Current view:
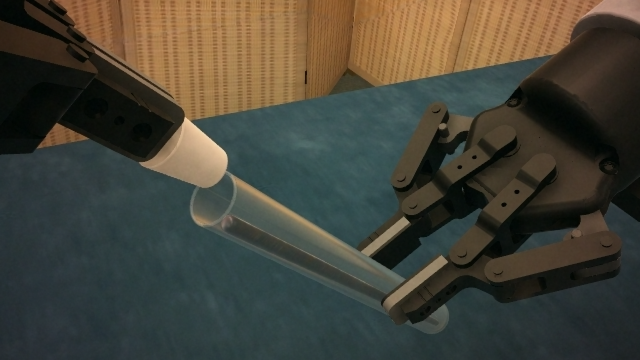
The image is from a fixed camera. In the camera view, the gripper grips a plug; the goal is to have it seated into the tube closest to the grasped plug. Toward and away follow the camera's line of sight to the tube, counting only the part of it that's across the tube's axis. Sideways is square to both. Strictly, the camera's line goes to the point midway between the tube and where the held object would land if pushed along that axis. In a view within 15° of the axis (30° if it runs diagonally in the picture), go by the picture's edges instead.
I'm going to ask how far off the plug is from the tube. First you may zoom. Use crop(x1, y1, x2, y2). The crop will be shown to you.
crop(140, 100, 320, 280)
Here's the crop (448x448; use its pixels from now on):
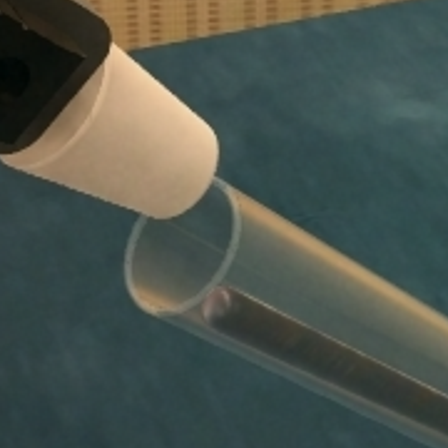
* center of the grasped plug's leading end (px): (179, 170)
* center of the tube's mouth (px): (179, 243)
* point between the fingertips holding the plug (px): (7, 48)
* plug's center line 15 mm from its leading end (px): (104, 127)
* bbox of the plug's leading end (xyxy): [138, 120, 221, 221]
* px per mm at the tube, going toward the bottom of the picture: 7.2
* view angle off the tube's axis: 48 deg
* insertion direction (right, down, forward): [0.53, 0.39, 0.76]
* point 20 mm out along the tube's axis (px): (76, 186)
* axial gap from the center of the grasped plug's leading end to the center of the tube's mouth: 1.7 mm
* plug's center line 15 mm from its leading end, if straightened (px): (105, 125)
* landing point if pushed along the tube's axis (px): (187, 175)
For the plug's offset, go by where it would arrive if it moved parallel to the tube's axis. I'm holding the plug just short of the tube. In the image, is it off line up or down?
up
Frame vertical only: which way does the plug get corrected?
Toward the bottom
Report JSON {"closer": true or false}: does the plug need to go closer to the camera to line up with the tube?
{"closer": true}
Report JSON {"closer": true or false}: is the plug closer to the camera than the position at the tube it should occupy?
{"closer": false}
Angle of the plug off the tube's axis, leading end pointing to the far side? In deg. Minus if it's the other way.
0
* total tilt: 1 deg
